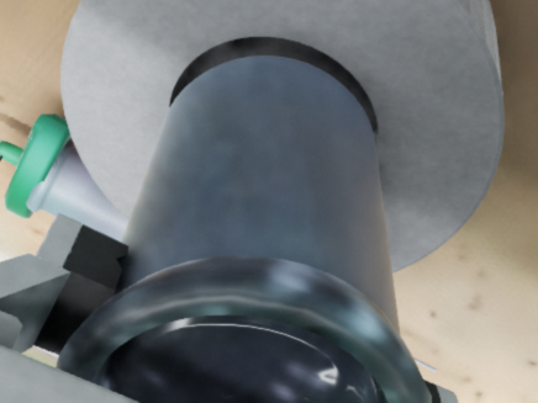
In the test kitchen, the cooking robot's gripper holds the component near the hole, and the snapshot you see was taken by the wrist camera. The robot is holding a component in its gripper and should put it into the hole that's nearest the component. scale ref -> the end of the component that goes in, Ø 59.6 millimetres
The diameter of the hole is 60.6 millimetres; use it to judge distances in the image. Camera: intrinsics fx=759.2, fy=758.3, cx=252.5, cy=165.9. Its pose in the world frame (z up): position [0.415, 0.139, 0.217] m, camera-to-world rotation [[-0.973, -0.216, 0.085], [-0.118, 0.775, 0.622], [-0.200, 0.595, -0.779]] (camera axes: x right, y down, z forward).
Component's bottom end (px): (267, 149)
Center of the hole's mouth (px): (271, 132)
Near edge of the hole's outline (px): (300, 42)
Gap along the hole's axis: 6.0 mm
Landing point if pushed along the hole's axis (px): (271, 136)
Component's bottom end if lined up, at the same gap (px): (267, 144)
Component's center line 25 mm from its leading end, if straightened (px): (249, 205)

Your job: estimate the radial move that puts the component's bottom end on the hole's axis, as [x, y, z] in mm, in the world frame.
[0.3, -1.6, 0.0]

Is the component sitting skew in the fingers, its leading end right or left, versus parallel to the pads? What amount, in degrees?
0°

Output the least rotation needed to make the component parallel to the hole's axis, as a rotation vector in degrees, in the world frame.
[-6, 7, 0]

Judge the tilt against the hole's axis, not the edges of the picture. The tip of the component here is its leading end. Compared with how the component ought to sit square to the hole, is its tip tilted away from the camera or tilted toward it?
Away from the camera

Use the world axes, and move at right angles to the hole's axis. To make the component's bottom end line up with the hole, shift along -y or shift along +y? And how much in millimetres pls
-y, 1.6 mm

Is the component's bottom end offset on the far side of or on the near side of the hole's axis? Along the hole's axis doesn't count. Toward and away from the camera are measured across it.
Far side

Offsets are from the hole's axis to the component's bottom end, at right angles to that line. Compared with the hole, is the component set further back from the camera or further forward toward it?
Further back

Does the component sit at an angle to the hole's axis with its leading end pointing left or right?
Left
